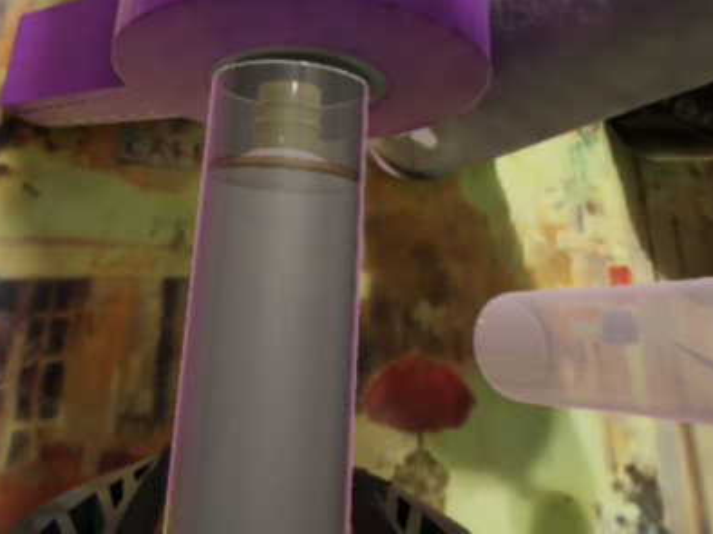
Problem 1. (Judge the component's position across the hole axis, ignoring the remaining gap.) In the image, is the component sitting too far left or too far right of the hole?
Left
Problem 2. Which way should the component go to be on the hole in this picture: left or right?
right
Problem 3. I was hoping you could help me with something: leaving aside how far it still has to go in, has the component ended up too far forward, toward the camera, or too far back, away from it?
forward
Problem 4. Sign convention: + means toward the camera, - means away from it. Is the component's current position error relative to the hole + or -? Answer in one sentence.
The error is +.
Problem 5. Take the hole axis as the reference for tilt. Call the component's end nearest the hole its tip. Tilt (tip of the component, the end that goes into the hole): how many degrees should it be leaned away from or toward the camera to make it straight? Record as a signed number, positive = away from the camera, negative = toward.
5°
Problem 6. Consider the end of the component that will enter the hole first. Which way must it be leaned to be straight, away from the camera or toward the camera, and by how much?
Away from the camera, 5°
